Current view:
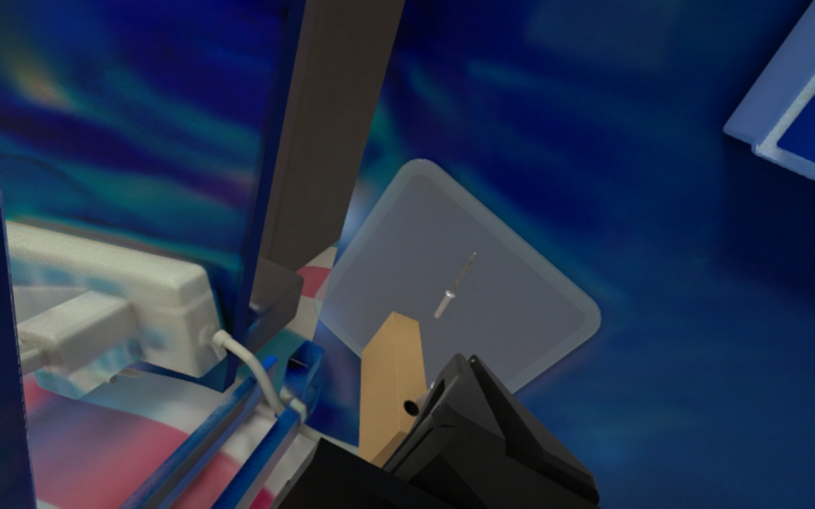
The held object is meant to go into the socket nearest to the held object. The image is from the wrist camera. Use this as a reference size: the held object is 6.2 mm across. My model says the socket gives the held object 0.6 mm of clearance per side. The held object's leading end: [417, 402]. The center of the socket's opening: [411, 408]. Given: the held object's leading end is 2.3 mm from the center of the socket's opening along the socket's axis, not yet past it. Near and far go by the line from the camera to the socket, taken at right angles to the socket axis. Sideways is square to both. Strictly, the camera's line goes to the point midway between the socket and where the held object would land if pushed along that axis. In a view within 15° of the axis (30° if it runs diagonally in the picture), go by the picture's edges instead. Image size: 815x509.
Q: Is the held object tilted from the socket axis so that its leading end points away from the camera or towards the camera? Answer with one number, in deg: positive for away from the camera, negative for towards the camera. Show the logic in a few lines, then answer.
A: Leading end at [417, 402]
30 mm back along its center line: [452, 376]
If it were straight, that would be at [453, 364]
The difference has a component of 8.2 px towards the camera
At about 1.3 px/mm, that's 8.2 / 1.3 = 6.3 mm
Its back end leans asin(6.3 / 30) = 12° that way, so its leading end points away from the camera
Answer: 12

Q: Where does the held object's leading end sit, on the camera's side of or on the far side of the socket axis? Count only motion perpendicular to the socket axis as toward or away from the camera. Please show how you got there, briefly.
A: Leading end at [417, 402], socket at [411, 408]
Gap along the axis ≈ 2.3 mm
Pushed straight in, it lands at [414, 405]
Its miss has a component of 4.3 px away from the camera
Scale that way ≈ 1.42 px/mm
Offset = 4.3 / 1.42 = 3.0 mm
Answer: Far side

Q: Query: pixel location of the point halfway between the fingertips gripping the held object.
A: [459, 364]

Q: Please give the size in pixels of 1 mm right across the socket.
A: 2.2

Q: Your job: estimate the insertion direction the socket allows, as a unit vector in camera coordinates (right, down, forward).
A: [-0.52, 0.72, 0.46]

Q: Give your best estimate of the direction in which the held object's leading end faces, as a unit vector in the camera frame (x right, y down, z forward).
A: [-0.49, 0.59, 0.65]

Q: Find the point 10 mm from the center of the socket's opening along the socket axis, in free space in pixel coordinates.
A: [422, 395]

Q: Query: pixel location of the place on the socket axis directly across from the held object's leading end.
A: [413, 405]
